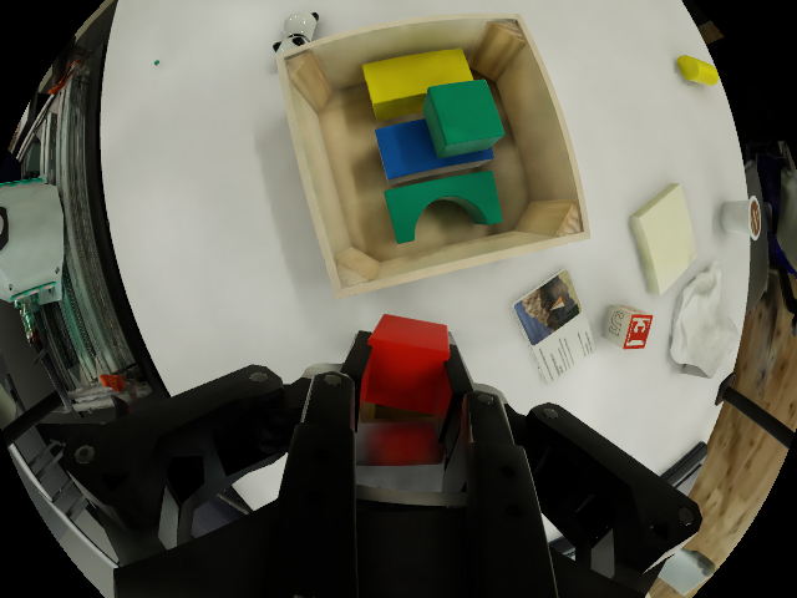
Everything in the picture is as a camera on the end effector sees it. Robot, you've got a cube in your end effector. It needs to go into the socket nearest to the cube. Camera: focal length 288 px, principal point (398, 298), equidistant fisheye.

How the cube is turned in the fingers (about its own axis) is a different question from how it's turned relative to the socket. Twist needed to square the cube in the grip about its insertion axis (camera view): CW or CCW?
CCW
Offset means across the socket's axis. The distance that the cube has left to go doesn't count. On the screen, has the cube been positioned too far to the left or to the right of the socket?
It has been positioned too far to the left.
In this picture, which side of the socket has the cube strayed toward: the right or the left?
It has strayed toward the left.
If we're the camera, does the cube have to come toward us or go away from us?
away from us
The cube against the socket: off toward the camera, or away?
toward the camera
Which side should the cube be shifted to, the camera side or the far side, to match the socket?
The far side, 2.2 mm.
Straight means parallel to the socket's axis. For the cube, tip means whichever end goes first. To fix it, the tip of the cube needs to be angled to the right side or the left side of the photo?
It needs to be angled to the right side.
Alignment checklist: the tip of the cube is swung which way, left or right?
left
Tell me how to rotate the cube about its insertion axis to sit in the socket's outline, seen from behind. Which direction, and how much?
Counterclockwise, 7 degrees
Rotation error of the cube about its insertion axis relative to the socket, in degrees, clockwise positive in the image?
+7
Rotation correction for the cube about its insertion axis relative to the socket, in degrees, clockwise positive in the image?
-7
